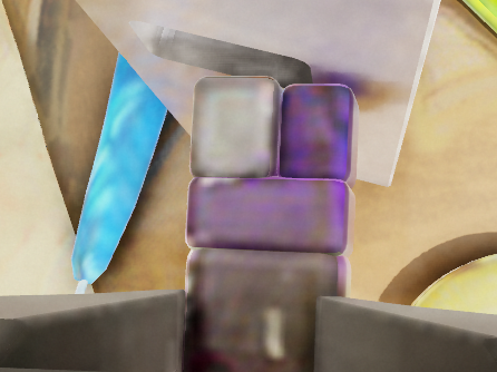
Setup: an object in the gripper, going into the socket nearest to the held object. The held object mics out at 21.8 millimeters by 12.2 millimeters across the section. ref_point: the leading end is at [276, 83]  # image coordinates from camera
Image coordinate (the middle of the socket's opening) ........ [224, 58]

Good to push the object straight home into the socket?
Not yet. Tilt the object's tail end 13 degrees to the left, pivoting on its leading end. Turn it 5 degrees clockwise, as seen from its tail end. Move the object 8 mm to the left. Then slide it straight in.
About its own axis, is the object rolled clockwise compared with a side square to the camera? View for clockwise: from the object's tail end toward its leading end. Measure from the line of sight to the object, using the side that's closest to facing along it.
no
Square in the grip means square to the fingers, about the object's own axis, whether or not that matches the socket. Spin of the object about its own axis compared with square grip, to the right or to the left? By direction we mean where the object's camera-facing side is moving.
left
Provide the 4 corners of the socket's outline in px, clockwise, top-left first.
[124, 17], [309, 61], [314, 95], [152, 56]
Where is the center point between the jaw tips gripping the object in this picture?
[247, 336]
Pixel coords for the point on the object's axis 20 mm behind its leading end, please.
[269, 227]
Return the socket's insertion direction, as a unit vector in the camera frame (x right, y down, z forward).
[0.27, -0.96, 0.07]
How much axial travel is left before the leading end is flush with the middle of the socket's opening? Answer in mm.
2 mm
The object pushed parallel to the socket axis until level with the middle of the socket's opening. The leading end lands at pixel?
[279, 73]
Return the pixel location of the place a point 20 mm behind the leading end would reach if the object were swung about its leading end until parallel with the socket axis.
[237, 222]
